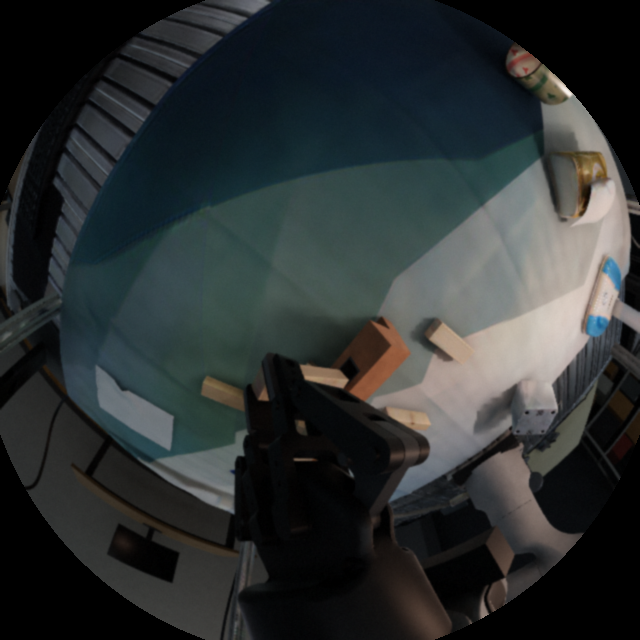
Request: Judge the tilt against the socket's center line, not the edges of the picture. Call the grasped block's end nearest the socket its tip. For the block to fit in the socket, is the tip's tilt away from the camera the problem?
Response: Yes
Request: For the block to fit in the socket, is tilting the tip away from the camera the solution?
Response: No
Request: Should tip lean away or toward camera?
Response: toward
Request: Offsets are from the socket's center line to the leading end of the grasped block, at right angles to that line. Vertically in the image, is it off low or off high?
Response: Low
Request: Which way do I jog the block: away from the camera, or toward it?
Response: toward
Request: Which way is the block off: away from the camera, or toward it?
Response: away
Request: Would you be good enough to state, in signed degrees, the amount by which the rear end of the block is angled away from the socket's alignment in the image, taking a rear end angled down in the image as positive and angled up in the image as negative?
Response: +3.0°
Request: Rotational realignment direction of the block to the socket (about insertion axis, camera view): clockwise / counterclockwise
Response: clockwise
